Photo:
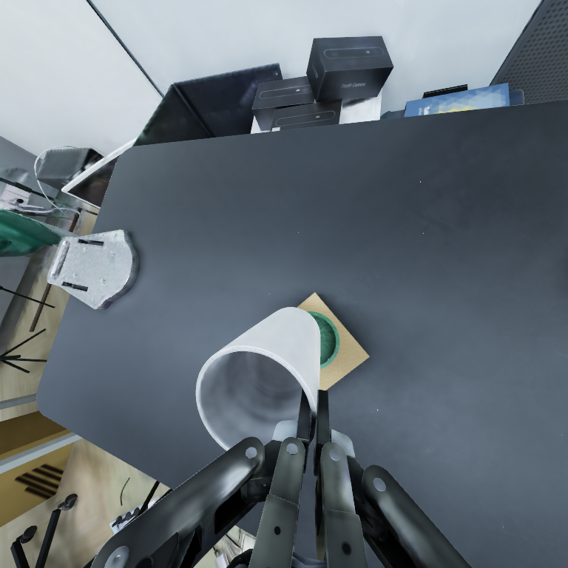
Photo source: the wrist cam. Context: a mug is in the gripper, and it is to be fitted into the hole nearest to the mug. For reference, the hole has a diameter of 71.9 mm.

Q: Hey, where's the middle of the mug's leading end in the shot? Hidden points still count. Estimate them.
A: [292, 333]
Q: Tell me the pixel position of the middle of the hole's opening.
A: [310, 340]
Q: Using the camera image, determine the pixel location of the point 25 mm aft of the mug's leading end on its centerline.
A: [288, 341]
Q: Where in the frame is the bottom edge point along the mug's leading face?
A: [294, 359]
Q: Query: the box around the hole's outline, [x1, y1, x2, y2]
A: [286, 315, 335, 366]
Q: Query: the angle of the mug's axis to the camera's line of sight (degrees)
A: 25°
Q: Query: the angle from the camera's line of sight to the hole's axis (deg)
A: 10°
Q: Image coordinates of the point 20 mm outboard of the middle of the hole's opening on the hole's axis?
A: [307, 341]
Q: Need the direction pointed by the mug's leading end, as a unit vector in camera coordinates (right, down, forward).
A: [0.25, -0.14, 0.96]
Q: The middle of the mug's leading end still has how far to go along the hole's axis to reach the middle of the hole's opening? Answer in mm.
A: Unclear from nearly end-on: about 25 to 56 mm. A look from the side would help.
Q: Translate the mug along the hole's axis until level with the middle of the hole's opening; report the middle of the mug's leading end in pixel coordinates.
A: [299, 332]
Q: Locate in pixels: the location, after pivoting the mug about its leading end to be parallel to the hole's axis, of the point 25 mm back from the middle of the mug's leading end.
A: [287, 334]
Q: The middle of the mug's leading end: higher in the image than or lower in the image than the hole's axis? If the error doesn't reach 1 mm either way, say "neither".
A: higher
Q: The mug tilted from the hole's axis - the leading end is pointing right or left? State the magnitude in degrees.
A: left, 1°
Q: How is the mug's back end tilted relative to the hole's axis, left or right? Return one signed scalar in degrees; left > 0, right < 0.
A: -1
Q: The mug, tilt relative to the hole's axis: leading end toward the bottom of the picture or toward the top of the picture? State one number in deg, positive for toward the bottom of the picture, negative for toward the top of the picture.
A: -19
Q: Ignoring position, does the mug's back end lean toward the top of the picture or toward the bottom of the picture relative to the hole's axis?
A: down
